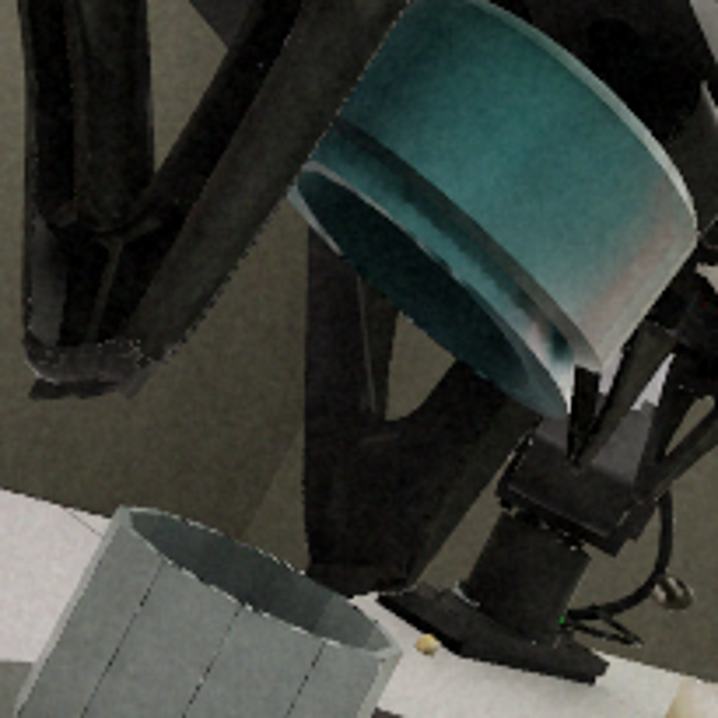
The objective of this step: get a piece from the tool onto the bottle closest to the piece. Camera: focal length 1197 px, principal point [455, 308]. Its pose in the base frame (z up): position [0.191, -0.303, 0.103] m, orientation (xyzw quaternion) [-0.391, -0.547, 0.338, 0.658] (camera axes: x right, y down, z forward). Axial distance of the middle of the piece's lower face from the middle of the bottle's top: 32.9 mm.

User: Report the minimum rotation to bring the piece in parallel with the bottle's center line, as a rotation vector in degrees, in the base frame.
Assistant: [16, 4, 0]
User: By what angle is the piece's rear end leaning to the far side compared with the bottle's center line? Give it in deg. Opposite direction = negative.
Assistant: +6
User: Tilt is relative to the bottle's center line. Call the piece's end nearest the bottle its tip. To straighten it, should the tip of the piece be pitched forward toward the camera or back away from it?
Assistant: The tip should be pitched back away from the camera.
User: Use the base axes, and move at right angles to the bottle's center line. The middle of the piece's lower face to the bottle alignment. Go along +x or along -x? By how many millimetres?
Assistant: +x, 5.7 mm
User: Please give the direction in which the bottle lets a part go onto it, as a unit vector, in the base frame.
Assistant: [0.00, 0.00, -1.00]
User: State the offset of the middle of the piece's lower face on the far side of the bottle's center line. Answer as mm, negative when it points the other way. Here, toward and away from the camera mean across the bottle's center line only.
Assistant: +5.7
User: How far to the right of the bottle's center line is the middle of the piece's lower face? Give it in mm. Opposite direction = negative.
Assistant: -0.6
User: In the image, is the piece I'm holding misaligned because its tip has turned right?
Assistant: No
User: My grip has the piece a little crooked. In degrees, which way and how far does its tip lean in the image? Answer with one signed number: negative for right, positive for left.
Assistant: 15°
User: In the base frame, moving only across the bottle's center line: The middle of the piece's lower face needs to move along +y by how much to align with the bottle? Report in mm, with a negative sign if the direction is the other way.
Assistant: 0.0
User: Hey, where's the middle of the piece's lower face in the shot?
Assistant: [409, 282]
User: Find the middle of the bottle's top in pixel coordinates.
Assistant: [261, 579]
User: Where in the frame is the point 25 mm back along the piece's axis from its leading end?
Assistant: [563, 118]
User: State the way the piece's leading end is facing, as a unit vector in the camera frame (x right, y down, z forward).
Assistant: [-0.66, 0.72, -0.20]
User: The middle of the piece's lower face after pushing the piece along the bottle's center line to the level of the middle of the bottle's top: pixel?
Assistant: [261, 567]
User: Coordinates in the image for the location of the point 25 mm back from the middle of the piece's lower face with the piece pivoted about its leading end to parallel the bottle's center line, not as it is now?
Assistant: [517, 75]
